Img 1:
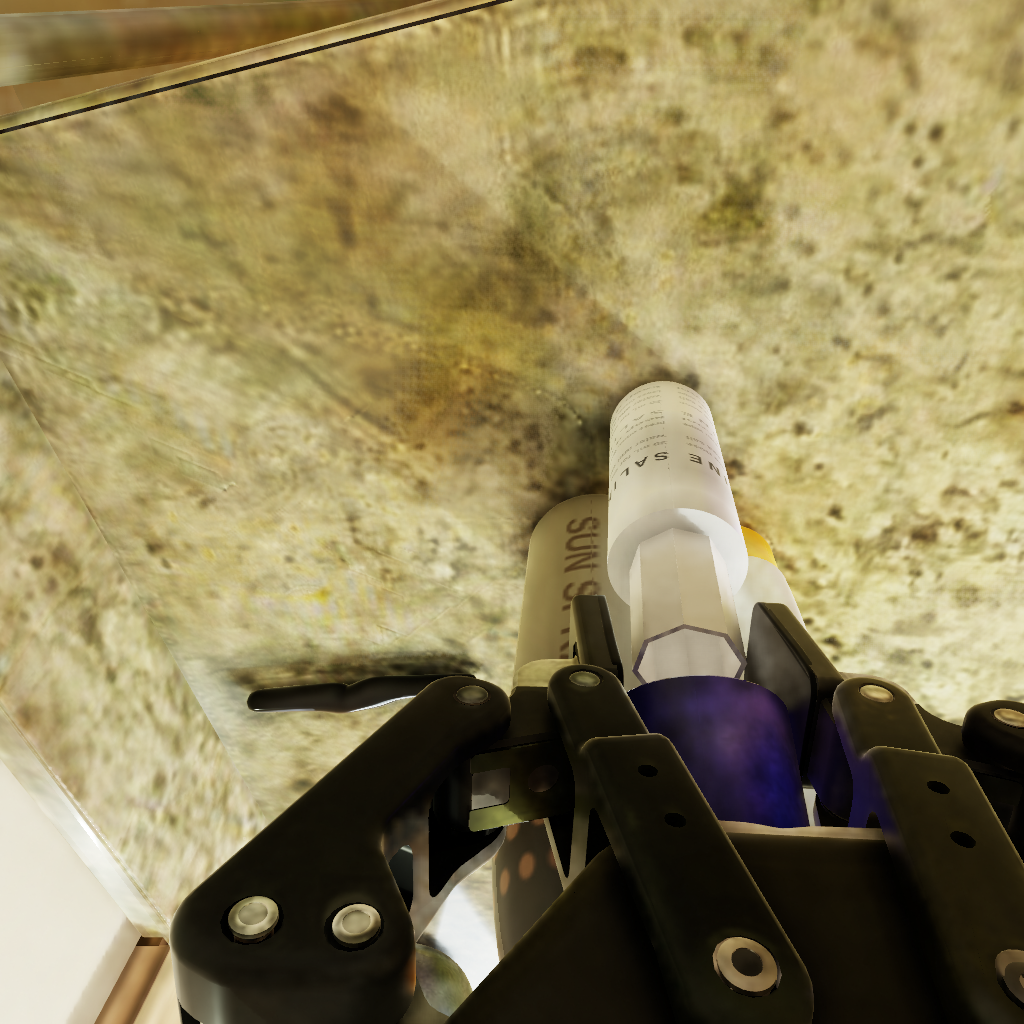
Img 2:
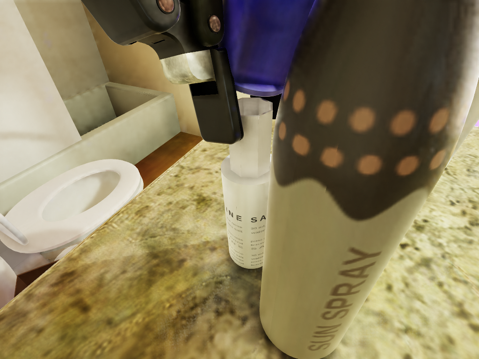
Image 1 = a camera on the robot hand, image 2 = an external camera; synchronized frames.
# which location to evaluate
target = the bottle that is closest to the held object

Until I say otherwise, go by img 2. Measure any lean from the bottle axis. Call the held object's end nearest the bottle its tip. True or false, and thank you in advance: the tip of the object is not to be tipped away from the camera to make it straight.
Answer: True

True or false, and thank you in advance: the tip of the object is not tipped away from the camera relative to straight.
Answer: False

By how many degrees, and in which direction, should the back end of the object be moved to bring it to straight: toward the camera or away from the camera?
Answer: 7°, away from the camera

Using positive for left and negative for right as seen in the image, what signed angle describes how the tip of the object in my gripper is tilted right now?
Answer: 14°

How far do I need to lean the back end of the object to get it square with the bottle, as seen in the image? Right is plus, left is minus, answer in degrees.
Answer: -14°

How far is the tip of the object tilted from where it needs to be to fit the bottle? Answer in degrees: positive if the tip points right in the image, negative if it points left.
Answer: -14°
